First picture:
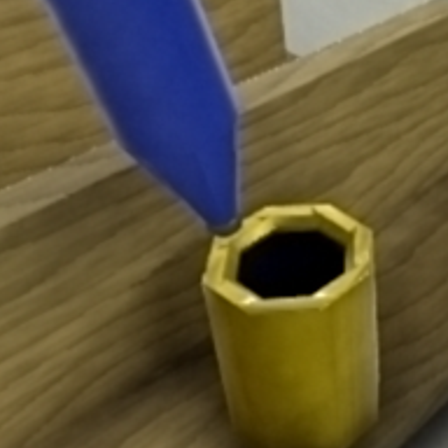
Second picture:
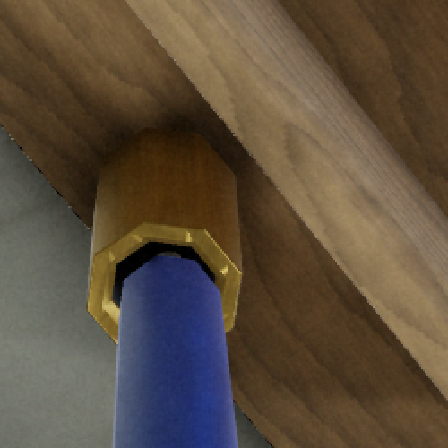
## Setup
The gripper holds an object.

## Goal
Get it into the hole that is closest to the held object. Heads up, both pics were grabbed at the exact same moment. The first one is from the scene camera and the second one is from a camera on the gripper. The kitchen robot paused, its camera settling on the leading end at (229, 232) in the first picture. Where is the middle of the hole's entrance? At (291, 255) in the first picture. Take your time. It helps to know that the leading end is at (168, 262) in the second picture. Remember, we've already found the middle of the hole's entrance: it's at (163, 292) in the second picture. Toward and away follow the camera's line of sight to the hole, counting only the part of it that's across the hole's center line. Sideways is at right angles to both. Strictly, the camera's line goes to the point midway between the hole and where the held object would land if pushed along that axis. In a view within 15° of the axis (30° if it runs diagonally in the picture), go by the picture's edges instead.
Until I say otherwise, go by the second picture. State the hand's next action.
Tilt the object's back end 10.1 deg to the far side, pivoting on its leading end. Shift the object 6 mm to the far side. Then guide it straight in.
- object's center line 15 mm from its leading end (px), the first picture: (180, 123)
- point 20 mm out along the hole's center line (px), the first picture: (275, 109)
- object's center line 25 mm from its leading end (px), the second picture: (170, 336)
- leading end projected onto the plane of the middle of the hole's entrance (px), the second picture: (168, 246)
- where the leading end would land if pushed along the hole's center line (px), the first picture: (234, 260)
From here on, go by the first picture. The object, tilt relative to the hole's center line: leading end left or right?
right
